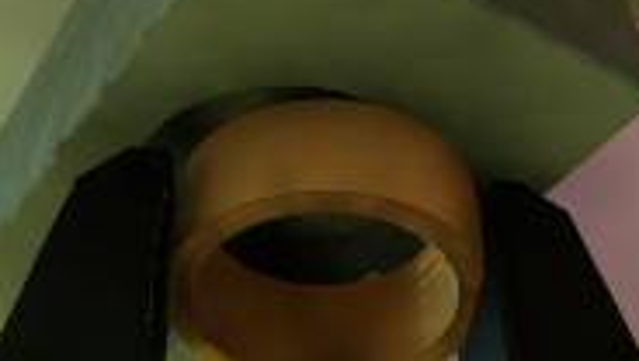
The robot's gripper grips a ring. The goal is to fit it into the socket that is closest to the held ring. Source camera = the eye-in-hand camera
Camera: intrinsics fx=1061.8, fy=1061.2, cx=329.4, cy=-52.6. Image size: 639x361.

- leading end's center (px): (324, 207)
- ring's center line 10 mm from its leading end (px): (324, 269)
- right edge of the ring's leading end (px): (474, 208)
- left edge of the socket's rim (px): (130, 196)
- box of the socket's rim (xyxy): [129, 85, 440, 290]
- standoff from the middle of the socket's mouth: 2 mm
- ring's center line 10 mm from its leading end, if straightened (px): (325, 271)
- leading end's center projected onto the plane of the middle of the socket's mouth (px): (324, 196)
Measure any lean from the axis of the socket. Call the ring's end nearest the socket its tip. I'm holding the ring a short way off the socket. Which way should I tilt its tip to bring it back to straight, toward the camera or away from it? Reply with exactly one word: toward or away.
toward
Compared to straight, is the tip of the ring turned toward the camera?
No
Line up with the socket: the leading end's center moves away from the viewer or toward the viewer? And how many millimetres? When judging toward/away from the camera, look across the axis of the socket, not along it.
0 mm
